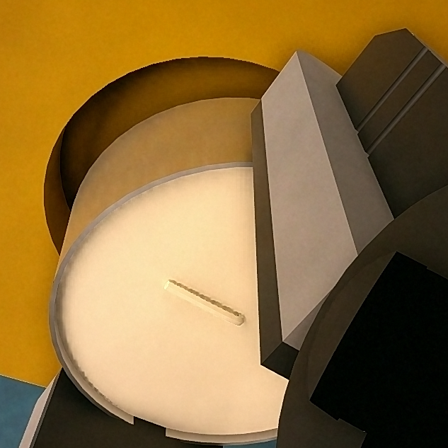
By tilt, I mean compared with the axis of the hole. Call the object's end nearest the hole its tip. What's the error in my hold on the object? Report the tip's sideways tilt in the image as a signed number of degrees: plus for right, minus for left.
-4°
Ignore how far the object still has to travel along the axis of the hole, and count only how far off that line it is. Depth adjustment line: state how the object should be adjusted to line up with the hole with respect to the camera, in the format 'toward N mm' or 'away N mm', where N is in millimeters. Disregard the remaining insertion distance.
toward 1.7 mm
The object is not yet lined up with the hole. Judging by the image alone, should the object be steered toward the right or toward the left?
Toward the left
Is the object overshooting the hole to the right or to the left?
right
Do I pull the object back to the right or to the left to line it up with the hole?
left
